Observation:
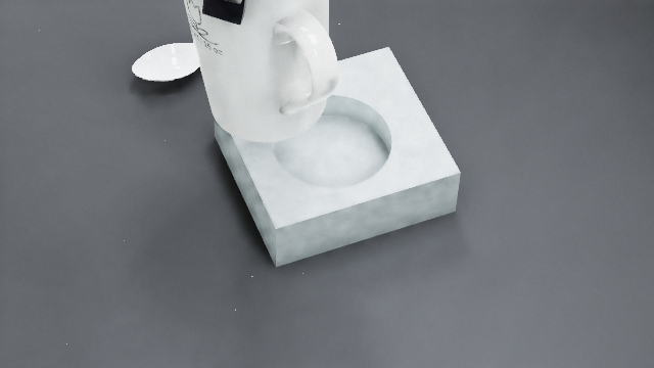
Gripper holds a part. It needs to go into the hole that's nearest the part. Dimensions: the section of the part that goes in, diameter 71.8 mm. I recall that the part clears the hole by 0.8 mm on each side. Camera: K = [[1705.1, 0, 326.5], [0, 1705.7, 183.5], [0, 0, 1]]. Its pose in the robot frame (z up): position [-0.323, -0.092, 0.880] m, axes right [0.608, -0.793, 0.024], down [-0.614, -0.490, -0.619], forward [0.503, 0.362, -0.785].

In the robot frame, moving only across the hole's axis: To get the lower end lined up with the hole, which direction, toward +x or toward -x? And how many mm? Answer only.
+x, 22.5 mm
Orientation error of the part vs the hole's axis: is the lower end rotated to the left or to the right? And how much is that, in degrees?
right, 4°
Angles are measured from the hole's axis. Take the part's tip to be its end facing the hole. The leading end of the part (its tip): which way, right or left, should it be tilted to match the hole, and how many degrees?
Left, 4°
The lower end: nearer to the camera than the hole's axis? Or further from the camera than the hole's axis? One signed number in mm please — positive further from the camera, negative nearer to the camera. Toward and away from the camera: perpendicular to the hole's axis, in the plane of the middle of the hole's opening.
0.7
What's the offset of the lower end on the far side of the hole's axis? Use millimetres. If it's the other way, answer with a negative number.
0.7
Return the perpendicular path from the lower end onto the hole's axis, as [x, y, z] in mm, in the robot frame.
[22.5, -30.8, 0.0]
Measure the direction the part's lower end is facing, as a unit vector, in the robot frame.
[-0.01, -0.10, -0.99]
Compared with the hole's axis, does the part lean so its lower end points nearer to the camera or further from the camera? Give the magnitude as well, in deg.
nearer, 4°
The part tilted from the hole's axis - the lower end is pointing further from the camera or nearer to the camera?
nearer
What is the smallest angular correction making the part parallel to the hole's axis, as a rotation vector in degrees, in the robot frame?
[6, 0, 0]
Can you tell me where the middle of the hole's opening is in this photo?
[331, 140]
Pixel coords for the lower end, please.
[268, 101]
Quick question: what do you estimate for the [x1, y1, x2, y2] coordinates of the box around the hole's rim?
[271, 95, 391, 187]
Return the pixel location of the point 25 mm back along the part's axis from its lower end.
[265, 71]
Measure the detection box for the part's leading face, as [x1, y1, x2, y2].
[211, 61, 326, 143]
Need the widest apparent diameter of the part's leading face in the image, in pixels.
116 px
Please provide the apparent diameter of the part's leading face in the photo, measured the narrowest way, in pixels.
81 px
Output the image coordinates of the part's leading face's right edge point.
[326, 99]
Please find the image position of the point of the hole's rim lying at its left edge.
[271, 139]
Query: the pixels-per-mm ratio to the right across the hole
1.6
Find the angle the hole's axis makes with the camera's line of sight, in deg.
40°
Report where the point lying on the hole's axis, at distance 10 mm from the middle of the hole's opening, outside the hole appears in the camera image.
[332, 129]
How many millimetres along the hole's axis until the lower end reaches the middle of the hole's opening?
33.8 mm
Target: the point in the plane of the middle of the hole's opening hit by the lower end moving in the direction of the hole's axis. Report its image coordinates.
[269, 138]
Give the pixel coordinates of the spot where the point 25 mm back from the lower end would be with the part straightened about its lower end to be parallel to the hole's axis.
[268, 73]
